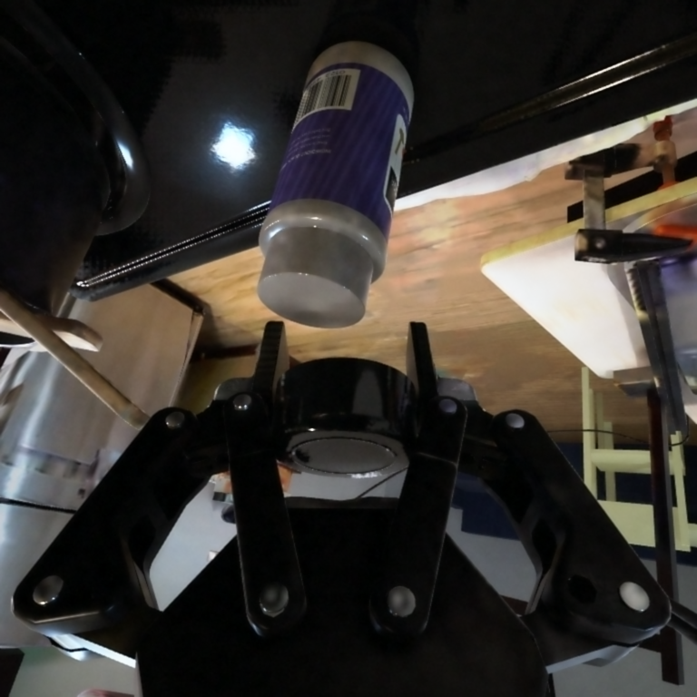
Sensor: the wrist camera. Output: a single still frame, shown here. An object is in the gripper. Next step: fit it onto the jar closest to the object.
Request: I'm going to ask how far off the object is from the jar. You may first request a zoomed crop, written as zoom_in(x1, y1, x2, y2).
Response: zoom_in(180, 210, 590, 620)
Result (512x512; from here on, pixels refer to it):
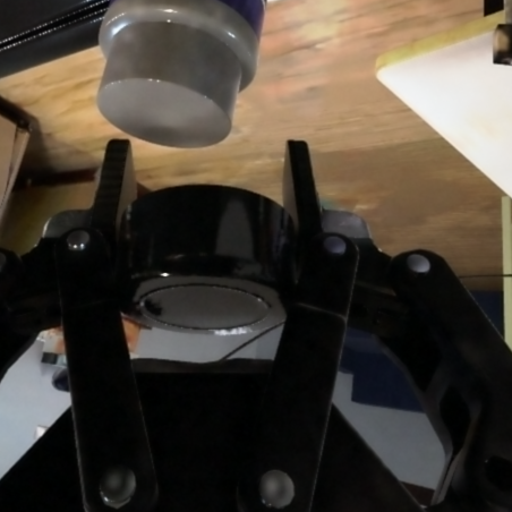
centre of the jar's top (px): [163, 117]
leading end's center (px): [207, 228]
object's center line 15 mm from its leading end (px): [205, 282]
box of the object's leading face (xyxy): [121, 183, 293, 263]
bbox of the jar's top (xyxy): [95, 79, 231, 149]
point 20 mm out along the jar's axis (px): [148, 182]
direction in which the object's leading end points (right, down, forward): [0.03, -0.84, 0.54]
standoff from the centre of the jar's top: 29.8 mm
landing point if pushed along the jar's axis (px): [226, 127]
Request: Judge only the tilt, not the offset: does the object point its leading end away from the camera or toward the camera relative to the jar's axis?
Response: away
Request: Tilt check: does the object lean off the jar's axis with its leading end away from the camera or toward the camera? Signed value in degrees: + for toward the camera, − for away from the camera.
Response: -11
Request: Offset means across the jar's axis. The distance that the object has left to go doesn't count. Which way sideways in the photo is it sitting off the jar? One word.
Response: right
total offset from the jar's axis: 17.8 mm
